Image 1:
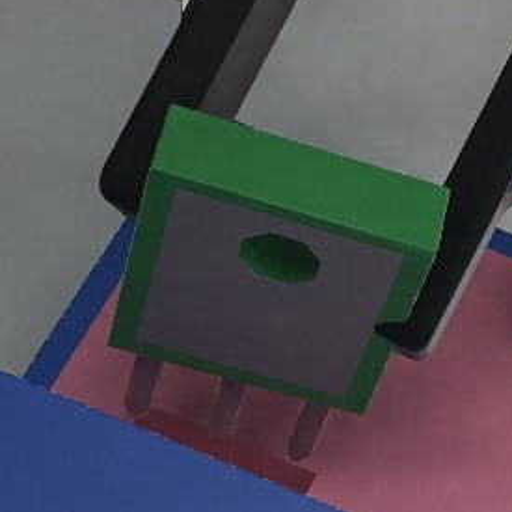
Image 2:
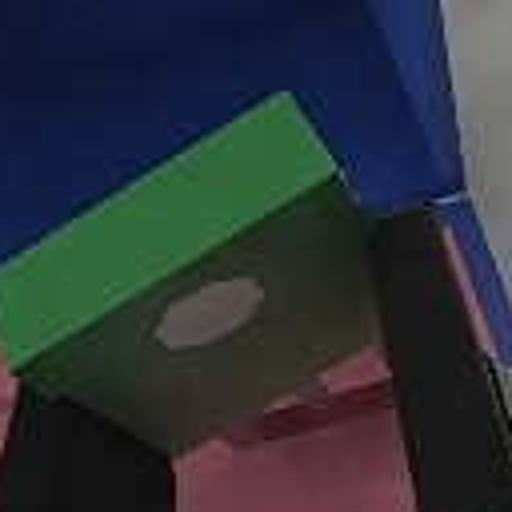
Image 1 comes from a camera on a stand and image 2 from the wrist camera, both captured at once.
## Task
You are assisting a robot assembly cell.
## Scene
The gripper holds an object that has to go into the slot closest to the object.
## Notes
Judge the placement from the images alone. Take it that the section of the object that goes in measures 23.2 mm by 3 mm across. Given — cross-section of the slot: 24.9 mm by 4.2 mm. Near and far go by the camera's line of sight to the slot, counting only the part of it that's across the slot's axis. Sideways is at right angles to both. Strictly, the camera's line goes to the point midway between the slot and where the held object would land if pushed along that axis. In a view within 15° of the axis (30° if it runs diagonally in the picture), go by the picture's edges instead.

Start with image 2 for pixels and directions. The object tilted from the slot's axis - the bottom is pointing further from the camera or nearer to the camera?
Further
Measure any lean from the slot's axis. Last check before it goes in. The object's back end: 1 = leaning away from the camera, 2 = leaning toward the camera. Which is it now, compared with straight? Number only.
2
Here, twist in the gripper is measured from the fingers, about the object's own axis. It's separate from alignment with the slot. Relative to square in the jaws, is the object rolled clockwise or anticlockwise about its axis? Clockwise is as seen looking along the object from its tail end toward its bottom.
Anticlockwise
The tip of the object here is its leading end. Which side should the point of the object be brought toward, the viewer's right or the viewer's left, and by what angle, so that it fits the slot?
The viewer's left, 8°
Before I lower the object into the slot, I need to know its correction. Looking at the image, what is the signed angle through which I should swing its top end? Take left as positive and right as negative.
-8°
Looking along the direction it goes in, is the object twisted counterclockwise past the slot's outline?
Yes.
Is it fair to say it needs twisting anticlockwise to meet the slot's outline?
No
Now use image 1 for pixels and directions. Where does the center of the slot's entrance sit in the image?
[217, 448]
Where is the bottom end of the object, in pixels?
[215, 436]
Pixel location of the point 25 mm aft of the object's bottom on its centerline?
[253, 328]
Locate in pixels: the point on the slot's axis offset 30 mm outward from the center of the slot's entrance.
[220, 319]
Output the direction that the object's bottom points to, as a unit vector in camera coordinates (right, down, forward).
[-0.36, 0.52, 0.77]
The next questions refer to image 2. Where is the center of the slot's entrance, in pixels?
[327, 410]
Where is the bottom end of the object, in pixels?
[326, 402]
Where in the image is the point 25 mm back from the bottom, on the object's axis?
[262, 342]
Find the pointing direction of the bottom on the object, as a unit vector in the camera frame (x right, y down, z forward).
[0.28, 0.45, 0.85]
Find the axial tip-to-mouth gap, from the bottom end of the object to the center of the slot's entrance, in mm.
2.8
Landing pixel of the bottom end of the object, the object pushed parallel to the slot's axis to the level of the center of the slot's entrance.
[330, 410]
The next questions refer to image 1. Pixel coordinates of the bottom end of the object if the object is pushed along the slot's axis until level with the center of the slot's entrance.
[215, 447]
